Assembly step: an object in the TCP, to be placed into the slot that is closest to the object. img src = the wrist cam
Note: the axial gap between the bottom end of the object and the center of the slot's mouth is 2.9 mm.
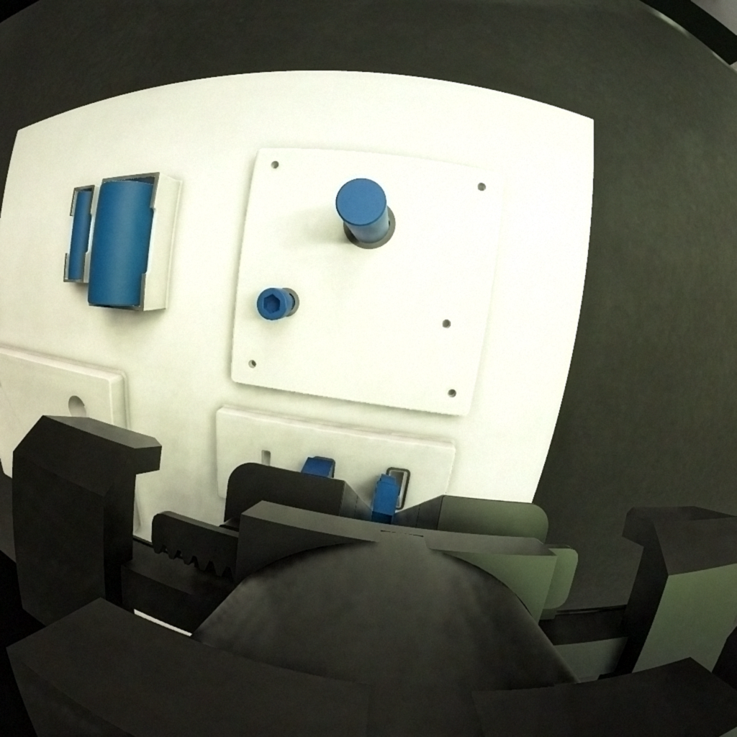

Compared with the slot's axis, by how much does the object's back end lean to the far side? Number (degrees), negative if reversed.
0

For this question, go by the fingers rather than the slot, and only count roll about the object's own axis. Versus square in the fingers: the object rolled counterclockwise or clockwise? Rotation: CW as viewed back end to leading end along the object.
Clockwise

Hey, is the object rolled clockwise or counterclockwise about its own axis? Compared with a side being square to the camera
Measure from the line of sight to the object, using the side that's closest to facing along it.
Clockwise

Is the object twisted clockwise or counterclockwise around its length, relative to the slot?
Clockwise

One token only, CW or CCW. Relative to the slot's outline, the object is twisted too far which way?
CW

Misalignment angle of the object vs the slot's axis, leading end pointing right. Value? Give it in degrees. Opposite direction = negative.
+1

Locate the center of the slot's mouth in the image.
(395, 489)

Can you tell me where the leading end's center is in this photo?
(383, 491)

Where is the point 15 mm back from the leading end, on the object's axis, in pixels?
(381, 508)

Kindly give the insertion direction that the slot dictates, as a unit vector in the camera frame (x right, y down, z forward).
[0.07, -0.20, 0.98]

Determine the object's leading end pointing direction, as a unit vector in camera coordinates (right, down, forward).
[0.09, -0.21, 0.97]

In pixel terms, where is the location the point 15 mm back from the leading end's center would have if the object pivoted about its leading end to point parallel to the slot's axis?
(382, 508)

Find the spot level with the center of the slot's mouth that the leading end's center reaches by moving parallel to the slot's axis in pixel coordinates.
(383, 488)
